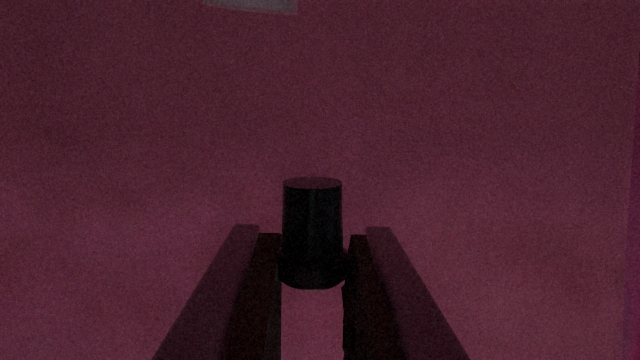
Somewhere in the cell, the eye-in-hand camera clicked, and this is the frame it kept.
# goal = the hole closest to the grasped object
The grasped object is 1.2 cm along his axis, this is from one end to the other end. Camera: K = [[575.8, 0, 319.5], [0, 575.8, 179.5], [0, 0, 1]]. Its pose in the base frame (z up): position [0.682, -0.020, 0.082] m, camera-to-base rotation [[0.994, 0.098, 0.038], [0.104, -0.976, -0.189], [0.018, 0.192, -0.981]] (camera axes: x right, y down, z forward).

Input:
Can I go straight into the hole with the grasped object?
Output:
Not yet. Tilt the grasped object's tail end 5° to the left, pivoting on its leading end. Shift the grasped object 8.3 mm to the left and 3.5 mm nearer to the camera. Then guide it straight in.
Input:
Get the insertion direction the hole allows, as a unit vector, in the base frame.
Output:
[-0.01, 1.00, 0.03]
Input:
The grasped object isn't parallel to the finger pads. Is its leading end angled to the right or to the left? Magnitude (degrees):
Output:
1° left
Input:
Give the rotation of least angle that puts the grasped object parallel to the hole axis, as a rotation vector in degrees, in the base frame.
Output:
[1, 0, -5]
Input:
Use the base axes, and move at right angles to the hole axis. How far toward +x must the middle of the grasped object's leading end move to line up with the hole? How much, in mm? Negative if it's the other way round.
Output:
-8.2
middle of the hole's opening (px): [250, 9]
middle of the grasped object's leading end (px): [312, 182]
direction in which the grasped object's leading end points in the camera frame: [0.00, -0.98, -0.20]
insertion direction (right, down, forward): [0.10, -0.97, -0.22]
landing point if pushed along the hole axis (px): [328, 19]
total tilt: 5°
